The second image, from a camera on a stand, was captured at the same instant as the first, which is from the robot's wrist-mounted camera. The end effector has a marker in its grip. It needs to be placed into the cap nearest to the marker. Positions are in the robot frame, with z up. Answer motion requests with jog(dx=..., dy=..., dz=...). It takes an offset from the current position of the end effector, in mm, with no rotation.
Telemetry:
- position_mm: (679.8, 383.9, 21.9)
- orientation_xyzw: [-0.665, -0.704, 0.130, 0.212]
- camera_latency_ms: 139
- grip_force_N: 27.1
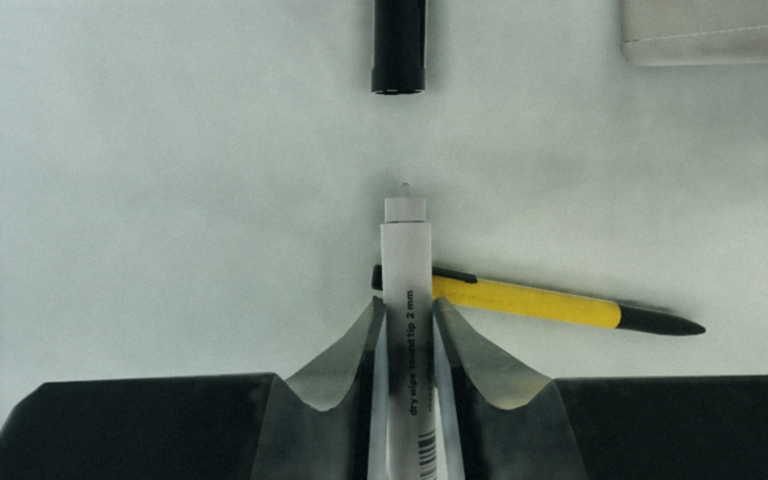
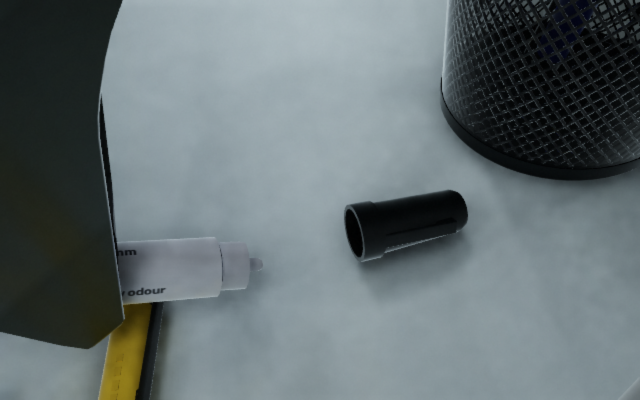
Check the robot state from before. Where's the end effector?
(679.8, 383.9, 21.9)
